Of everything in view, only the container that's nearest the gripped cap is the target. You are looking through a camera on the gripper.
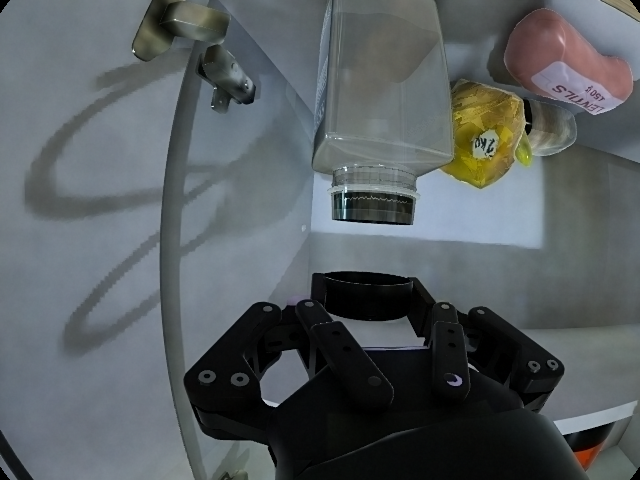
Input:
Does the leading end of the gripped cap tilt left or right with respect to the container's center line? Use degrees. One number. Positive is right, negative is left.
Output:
-0.3

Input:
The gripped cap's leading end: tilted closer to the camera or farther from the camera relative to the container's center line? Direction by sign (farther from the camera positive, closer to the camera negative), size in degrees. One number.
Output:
1.4

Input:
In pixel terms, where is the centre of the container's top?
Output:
(372, 222)

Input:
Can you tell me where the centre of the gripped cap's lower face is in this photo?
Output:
(367, 277)

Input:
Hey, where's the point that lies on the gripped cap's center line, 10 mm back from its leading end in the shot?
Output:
(366, 293)

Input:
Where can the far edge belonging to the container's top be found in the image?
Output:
(372, 223)

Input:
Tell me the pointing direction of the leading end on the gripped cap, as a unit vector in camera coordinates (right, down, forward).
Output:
[0.06, -1.00, -0.01]

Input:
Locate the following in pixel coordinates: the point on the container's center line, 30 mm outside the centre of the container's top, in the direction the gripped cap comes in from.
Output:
(368, 272)

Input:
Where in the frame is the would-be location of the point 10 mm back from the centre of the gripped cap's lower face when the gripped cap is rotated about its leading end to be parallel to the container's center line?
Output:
(366, 293)

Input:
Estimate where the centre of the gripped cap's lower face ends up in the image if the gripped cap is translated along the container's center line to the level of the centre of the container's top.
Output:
(371, 222)

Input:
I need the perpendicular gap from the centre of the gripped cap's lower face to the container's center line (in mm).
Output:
1
